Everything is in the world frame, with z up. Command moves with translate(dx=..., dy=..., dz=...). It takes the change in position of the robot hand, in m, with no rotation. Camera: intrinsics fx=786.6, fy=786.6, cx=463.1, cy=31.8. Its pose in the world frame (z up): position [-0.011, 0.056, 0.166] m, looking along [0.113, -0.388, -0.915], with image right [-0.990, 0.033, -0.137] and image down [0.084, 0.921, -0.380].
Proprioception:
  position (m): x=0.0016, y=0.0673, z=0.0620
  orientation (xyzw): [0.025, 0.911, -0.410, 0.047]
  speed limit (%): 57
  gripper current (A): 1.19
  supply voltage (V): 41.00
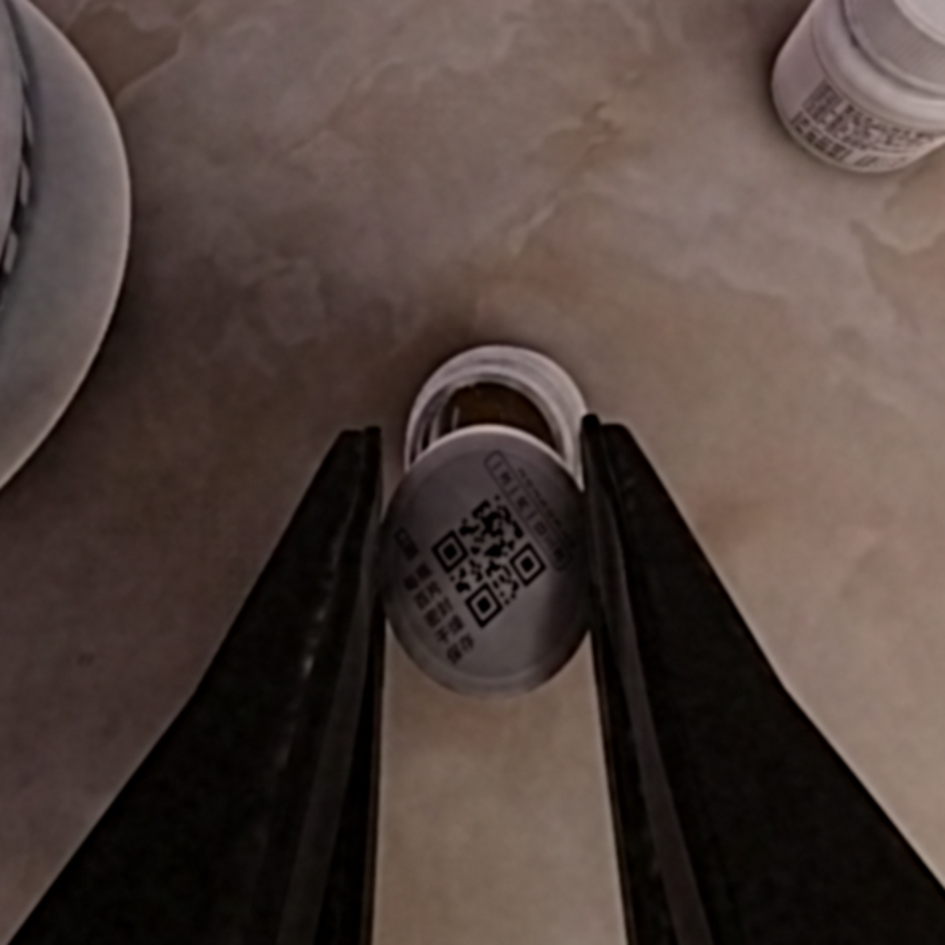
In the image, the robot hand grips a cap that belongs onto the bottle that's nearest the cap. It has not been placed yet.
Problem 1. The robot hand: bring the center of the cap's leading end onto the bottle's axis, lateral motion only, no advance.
translate(dx=0.0008, dy=-0.0084, dz=0.0000)
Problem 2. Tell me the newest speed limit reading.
57%
